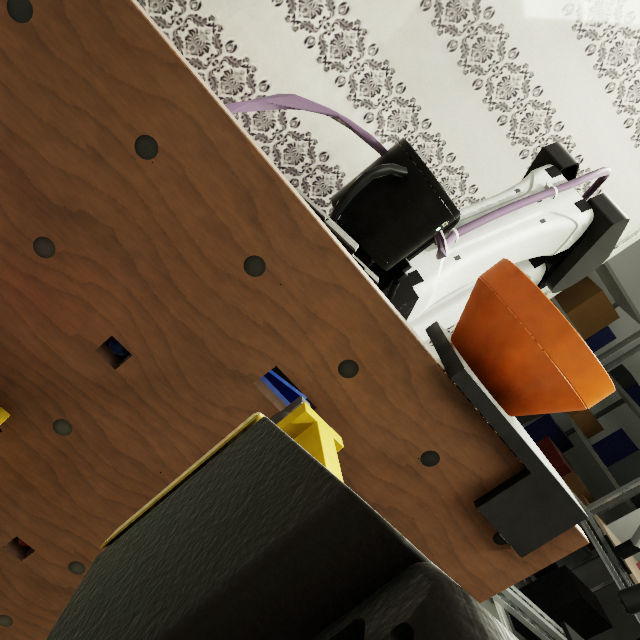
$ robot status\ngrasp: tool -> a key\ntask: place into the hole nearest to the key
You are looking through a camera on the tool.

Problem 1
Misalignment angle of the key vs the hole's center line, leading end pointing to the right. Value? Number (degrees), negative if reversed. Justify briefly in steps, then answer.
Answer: Leading end at [283, 417]
10 mm back along its center line: [284, 438]
If it were straight, that would be at [279, 439]
The difference has a component of 5.0 px to the right
At about 4.01 px/mm, that's 5.0 / 4.01 = 1.2 mm
Its back end leans asin(1.2 / 10) = 7° that way, so its leading end points to the left
Answer: -7

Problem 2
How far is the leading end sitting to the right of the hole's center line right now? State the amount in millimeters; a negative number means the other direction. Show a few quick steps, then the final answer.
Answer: Leading end at [283, 417], hole at [285, 395]
Gap along the axis ≈ 16.6 mm
Pushed straight in, it lands at [287, 387]
Its miss has a component of 1.4 px to the right
Scale that way ≈ 3.4 px/mm
Offset = 1.4 / 3.4 = 0.4 mm
Answer: 0.4

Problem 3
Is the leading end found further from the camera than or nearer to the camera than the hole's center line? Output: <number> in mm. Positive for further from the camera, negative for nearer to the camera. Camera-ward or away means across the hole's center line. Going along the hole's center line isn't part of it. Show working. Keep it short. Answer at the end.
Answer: Leading end at [283, 417], hole at [285, 395]
Gap along the axis ≈ 16.6 mm
Pushed straight in, it lands at [287, 387]
Its miss has a component of 8.4 px nearer to the camera
Scale that way ≈ 2.98 px/mm
Offset = 8.4 / 2.98 = 2.8 mm
Answer: -2.8

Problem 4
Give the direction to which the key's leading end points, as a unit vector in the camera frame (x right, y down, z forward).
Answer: [-0.11, -0.36, 0.93]

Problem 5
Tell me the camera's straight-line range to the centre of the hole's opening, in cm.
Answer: 16.6 cm
